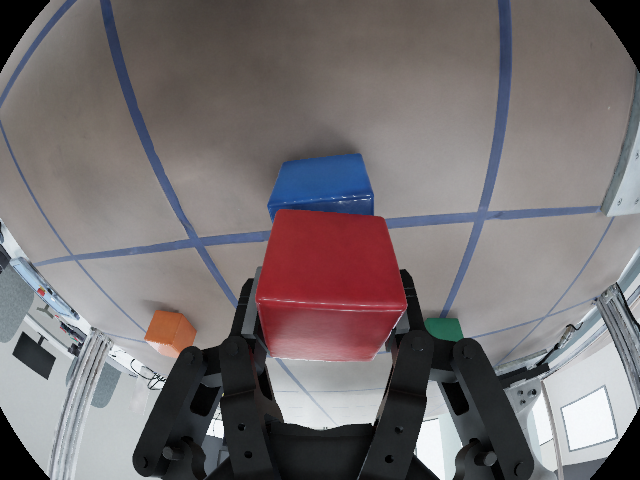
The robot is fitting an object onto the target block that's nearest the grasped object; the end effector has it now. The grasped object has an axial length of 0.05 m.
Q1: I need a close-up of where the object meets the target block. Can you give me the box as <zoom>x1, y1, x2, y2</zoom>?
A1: <zoom>250, 160, 500, 410</zoom>
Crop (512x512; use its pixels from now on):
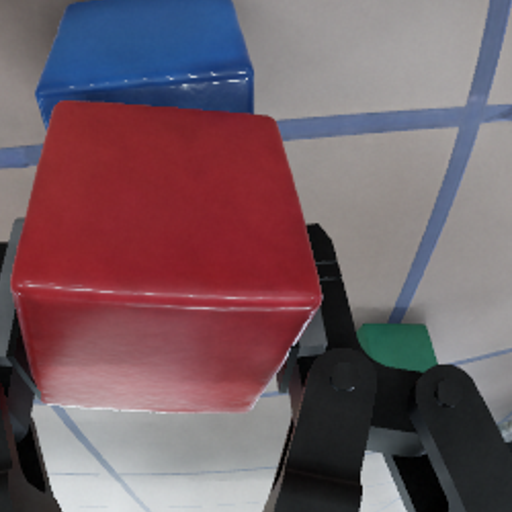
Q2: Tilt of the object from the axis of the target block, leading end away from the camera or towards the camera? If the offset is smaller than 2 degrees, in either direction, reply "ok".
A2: ok
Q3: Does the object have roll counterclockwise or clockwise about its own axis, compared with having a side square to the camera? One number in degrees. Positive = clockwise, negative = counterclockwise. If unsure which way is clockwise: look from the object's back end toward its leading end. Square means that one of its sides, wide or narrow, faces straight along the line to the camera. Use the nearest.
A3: 5
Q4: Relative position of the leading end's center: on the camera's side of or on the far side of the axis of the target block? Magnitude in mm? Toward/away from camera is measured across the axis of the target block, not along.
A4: 4.1 mm to the far side
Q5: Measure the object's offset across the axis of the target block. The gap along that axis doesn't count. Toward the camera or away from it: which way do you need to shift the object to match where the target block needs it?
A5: Toward
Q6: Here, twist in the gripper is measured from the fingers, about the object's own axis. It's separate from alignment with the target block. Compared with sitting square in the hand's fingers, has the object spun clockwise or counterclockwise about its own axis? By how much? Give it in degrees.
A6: 11 degrees clockwise
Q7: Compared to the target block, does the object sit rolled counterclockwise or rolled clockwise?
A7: clockwise
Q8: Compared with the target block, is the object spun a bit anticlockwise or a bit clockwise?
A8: clockwise
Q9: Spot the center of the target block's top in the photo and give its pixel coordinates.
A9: (154, 164)
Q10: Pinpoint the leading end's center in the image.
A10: (157, 183)
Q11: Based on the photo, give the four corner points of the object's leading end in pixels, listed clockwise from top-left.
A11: (55, 94), (276, 111), (233, 249), (62, 239)
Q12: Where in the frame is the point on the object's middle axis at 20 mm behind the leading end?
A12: (157, 246)
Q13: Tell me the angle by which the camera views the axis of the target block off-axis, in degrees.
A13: 42
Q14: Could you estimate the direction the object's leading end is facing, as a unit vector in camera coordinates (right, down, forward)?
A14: [0.02, -0.66, 0.75]
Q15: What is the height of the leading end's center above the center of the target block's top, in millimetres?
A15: 2.2
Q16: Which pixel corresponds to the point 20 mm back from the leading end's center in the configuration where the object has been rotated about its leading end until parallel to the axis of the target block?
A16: (156, 246)
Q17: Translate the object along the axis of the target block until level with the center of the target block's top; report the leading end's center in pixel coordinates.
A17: (157, 177)
